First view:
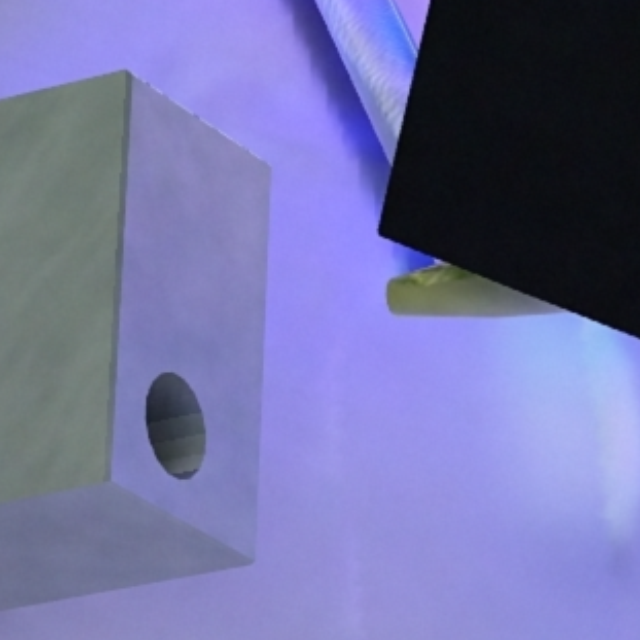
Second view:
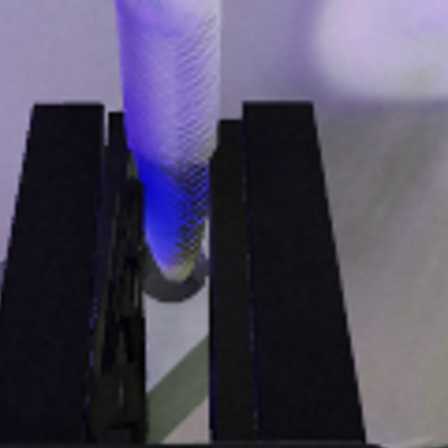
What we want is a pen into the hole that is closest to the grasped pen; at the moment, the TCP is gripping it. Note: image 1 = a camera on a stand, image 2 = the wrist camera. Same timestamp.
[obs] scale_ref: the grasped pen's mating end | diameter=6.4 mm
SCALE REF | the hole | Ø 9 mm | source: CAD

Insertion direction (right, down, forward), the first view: [-0.85, 0.21, 0.49]
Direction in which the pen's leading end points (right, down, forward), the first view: [-0.88, 0.15, 0.46]
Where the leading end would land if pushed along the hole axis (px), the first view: (142, 350)
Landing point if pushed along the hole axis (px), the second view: (174, 325)
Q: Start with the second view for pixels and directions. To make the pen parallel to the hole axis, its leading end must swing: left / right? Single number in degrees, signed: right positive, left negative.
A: -1
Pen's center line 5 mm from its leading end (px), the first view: (444, 290)
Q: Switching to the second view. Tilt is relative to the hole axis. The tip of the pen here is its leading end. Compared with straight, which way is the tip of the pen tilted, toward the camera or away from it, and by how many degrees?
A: Toward the camera, 4°
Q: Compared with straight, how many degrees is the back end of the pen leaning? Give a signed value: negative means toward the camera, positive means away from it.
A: +4°
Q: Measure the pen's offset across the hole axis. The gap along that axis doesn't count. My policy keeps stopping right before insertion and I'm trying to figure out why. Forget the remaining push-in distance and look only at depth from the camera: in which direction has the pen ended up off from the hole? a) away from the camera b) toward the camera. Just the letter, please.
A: b
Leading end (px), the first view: (389, 298)
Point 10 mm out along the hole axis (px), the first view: (277, 405)
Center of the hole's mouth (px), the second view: (171, 267)
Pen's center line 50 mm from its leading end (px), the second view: (171, 55)
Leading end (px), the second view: (176, 269)
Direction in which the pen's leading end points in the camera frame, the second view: [0.00, 0.34, 0.94]
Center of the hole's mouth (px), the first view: (175, 425)
